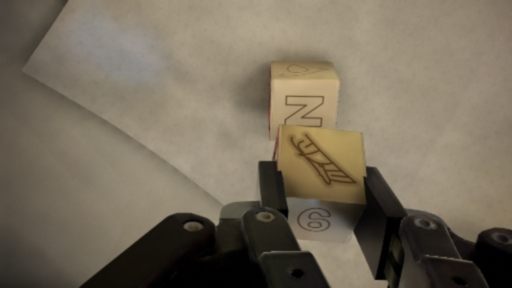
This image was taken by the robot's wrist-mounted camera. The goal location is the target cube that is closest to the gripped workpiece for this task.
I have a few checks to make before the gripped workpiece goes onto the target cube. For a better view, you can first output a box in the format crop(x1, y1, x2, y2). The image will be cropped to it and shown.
crop(220, 48, 460, 288)
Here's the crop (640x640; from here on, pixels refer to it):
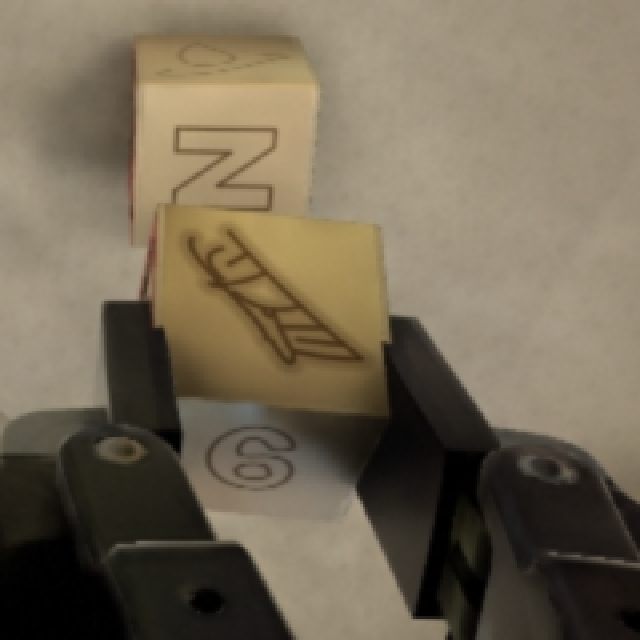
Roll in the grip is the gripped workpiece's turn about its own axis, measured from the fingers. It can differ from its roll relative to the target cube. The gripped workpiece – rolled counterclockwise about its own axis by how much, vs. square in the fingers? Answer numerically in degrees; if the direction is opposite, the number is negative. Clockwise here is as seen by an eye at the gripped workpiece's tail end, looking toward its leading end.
0.0
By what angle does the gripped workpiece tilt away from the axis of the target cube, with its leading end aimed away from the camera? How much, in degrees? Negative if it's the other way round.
-26.4
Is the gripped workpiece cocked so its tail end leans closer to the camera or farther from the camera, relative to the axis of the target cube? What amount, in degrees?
26.4° farther
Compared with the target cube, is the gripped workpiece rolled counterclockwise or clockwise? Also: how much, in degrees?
5.0° clockwise
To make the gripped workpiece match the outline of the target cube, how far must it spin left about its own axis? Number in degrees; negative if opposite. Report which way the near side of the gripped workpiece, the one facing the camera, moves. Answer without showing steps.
5.0
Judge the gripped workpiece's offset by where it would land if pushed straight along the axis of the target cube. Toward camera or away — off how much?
2.4 mm away from the camera.
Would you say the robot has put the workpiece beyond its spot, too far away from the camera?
Yes
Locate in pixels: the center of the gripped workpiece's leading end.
[248, 276]
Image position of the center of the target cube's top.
[223, 169]
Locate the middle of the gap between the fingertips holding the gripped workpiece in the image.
[246, 372]
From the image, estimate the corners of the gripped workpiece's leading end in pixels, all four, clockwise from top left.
[158, 199], [380, 222], [328, 343], [132, 323]
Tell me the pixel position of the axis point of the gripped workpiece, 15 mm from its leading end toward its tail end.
[250, 366]
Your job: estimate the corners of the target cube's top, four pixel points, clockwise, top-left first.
[136, 80], [322, 84], [306, 252], [130, 249]
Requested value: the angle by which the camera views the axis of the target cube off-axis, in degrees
22.1
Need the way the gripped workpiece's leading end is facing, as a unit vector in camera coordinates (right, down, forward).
[0.06, -0.80, 0.60]
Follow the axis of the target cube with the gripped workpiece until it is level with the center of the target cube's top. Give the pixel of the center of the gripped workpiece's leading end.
[227, 182]
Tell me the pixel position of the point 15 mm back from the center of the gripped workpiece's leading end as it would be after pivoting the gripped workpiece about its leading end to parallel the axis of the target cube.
[260, 327]
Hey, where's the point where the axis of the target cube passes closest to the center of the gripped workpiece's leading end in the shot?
[244, 261]
